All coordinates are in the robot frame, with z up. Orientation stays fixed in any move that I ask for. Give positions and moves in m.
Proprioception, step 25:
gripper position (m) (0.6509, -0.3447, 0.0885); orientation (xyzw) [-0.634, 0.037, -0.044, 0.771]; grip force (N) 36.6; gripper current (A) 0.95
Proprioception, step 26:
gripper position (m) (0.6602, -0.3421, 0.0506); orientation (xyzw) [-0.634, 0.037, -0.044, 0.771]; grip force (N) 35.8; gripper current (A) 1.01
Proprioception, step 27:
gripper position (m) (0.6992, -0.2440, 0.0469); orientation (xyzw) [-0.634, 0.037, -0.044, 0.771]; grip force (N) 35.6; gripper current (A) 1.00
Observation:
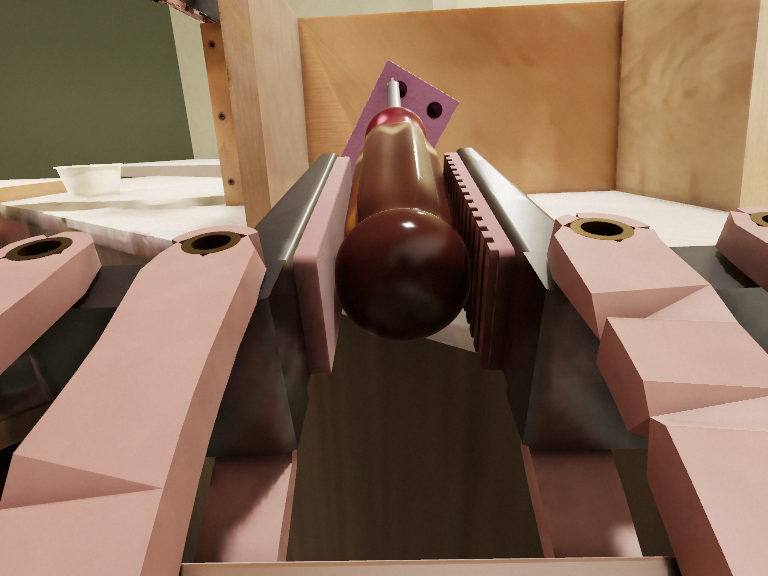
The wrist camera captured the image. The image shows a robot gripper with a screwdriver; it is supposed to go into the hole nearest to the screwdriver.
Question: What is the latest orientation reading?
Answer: [-0.634, 0.037, -0.044, 0.771]
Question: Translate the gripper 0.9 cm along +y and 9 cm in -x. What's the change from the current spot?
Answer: (-0.0900, 0.0090, 0.0000)
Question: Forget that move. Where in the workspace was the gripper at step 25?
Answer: (0.6509, -0.3447, 0.0885)
